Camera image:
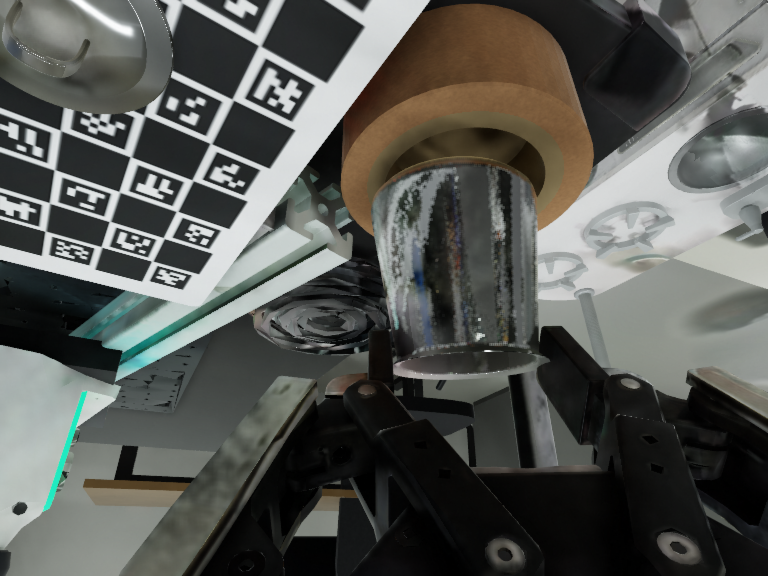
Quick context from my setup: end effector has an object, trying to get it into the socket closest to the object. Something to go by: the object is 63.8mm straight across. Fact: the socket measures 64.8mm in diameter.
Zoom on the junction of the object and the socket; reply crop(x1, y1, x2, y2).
crop(280, 0, 700, 420)
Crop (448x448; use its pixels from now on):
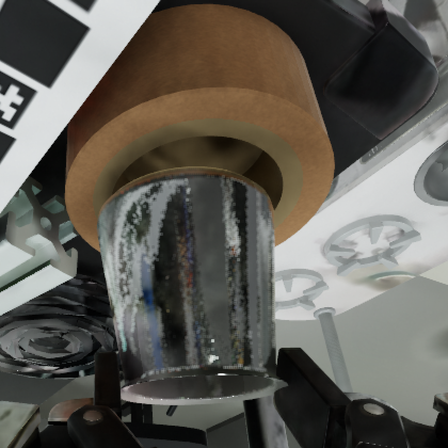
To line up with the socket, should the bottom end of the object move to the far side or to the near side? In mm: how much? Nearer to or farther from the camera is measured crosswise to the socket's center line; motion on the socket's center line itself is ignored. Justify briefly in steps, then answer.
Leading end at (182, 209), socket at (195, 201)
Gap along the axis ≈ 6.9 mm
Pushed straight in, it lands at (180, 195)
Its miss has a component of 8.1 px to the near side
Scale that way ≈ 1.75 px/mm
Offset = 8.1 / 1.75 = 4.6 mm
=> far side, 4.6 mm
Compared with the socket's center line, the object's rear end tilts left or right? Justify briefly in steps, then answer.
Leading end at (182, 209)
50 mm back along its center line: (191, 339)
If it were straight, that would be at (194, 330)
The difference has a component of 4.2 px left
At about 3.06 px/mm, that's 4.2 / 3.06 = 1.4 mm
Its rear end leans asin(1.4 / 50) = 2° that way, so its leading end points right
=> left
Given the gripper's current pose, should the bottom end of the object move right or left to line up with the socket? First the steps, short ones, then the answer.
Leading end at (182, 209), socket at (195, 201)
Gap along the axis ≈ 6.9 mm
Pushed straight in, it lands at (180, 195)
Its miss has a component of 14.2 px left
Scale that way ≈ 2.66 px/mm
Offset = 14.2 / 2.66 = 5.3 mm
=> right
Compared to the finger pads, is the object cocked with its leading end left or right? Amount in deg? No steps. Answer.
0 degrees
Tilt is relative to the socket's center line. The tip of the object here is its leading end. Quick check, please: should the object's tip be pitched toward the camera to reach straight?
No
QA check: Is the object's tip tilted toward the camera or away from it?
The tip is tilted 10° toward the camera.
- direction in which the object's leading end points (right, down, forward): [-0.02, -0.94, 0.34]
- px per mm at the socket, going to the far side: 1.7
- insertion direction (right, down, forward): [-0.01, -0.87, 0.49]
